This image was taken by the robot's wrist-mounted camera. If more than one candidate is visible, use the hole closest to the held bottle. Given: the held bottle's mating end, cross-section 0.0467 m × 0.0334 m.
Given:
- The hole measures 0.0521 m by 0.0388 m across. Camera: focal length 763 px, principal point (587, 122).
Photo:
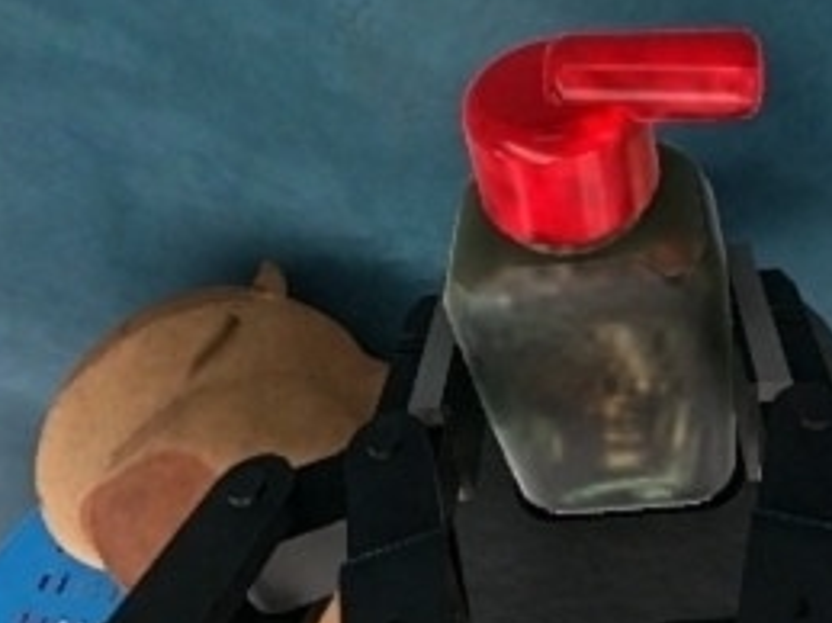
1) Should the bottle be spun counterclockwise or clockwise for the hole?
Clockwise
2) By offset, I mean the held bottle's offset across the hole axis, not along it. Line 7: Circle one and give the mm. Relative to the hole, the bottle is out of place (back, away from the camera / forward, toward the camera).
Forward, toward the camera, 3.7 mm
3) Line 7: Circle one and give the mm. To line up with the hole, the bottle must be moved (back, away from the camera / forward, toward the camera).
Back, away from the camera, 3.7 mm
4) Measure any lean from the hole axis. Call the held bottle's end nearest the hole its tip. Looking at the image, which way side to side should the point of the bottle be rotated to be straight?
Right
